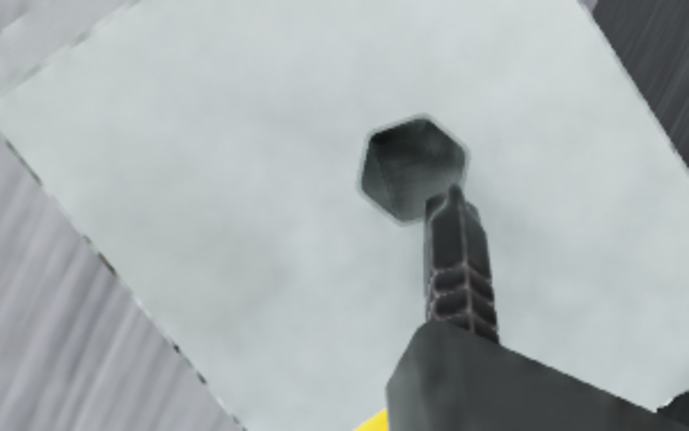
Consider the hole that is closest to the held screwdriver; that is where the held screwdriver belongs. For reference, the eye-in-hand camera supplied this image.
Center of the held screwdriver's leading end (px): [450, 193]
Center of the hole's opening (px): [413, 170]
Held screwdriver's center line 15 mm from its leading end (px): [455, 248]
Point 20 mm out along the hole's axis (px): [436, 235]
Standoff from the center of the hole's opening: 14 mm
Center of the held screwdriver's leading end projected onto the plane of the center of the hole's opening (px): [433, 150]
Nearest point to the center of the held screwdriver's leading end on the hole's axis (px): [429, 214]

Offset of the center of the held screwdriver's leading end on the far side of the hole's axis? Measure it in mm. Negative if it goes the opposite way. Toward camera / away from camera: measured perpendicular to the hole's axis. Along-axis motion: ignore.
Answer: -1

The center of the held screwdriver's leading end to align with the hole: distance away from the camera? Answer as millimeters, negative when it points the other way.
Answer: 1

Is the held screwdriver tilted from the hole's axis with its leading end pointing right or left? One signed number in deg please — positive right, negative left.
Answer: 6

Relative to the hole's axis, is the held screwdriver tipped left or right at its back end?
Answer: Left
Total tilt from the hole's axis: 6°
